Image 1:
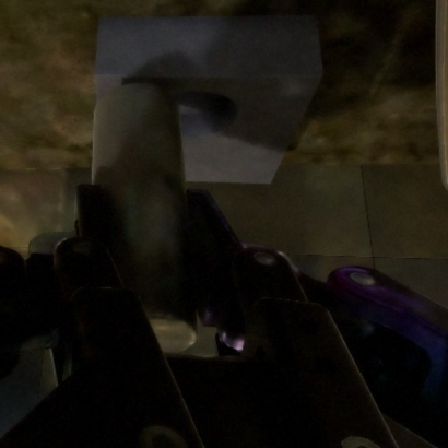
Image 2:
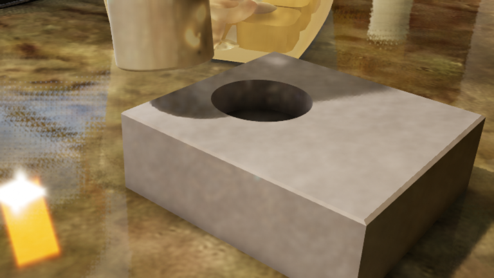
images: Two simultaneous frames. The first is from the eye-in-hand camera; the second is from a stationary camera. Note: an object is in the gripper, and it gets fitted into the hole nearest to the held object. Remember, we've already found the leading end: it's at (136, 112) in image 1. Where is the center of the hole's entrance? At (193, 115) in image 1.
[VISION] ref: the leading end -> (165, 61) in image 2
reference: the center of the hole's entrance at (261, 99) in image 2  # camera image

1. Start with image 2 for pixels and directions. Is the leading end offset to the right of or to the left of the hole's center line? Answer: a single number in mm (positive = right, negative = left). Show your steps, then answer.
Leading end at (165, 61), hole at (261, 99)
Gap along the axis ≈ 11.9 mm
Pushed straight in, it lands at (166, 99)
Its miss has a component of 95.2 px left
Scale that way ≈ 3.4 px/mm
Offset = 95.2 / 3.4 = 28.0 mm
So: -28.0
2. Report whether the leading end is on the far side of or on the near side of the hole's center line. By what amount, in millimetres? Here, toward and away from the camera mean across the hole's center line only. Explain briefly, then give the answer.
Image 2: leading end at (165, 61), hole at (261, 99)
Image 1: leading end at (136, 112), hole at (193, 115)
Let g be the gap along the axis, d the offset away from image 2's camera, and s the offset to the right in image 2
s ≈ -28.0 mm
In image 2 it looks 9.0 mm out along the axis: 0.91 g + 0.41 d + 0.04 s = 9.0
In image 1 it looks -18.0 mm across the axis (right is positive): 0.81 d + 0.58 s = -18.0
Solving: g = 12.1 mm, d = -2.2 mm
So: Near side, 2.2 mm
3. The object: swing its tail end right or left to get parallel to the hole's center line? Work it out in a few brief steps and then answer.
Leading end at (165, 61)
10 mm back along its center line: (161, 25)
If it were straight, that would be at (165, 26)
The difference has a component of 4.0 px left
At about 3.66 px/mm, that's 4.0 / 3.66 = 1.1 mm
Its tail end leans asin(1.1 / 10) = 6° that way, so its leading end points right
So: Right
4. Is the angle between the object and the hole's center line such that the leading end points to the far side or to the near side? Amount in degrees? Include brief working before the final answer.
Leading end at (165, 61)
10 mm back along its center line: (161, 25)
If it were straight, that would be at (165, 26)
The difference has a component of 1.8 px to the far side
At about 1.15 px/mm, that's 1.8 / 1.15 = 1.6 mm
Its tail end leans asin(1.6 / 10) = 9° that way, so its leading end points to the near side
So: Near side, 9°
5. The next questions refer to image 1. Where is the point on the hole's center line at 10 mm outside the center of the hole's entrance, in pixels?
(193, 139)
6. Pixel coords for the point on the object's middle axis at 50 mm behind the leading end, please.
(139, 243)
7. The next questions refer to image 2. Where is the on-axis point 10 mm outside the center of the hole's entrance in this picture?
(263, 67)
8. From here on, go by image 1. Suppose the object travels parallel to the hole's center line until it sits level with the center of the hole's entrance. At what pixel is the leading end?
(137, 82)
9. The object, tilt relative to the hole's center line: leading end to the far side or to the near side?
Far side
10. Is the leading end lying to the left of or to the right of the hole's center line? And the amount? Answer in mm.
Left, 19.1 mm
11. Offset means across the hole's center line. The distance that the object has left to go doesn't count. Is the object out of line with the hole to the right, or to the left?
left
